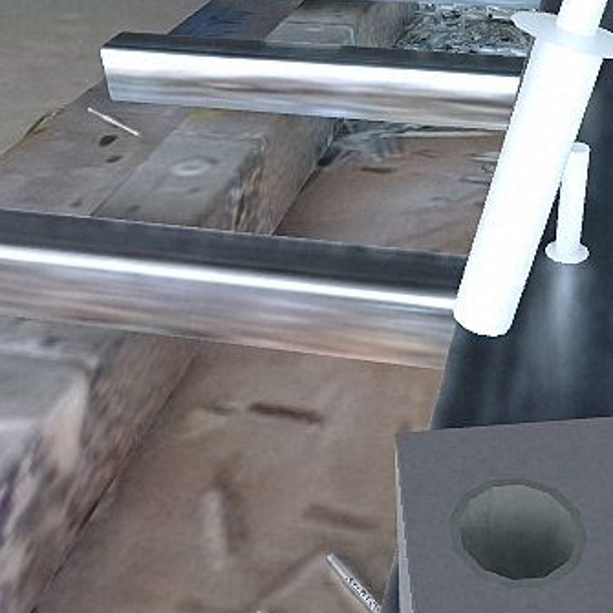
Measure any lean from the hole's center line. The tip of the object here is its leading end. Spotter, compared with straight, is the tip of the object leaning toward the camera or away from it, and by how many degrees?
Toward the camera, 5°
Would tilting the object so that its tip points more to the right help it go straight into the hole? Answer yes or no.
yes
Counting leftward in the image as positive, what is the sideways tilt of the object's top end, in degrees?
-13°
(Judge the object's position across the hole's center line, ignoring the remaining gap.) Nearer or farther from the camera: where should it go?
nearer
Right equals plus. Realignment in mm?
4.1 mm
